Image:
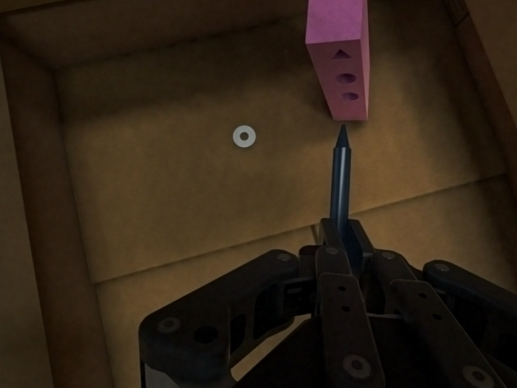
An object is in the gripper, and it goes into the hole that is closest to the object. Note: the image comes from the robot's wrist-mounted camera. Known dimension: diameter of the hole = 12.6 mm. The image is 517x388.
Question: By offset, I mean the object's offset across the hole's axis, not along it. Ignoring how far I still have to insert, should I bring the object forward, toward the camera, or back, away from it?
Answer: I should bring it back.
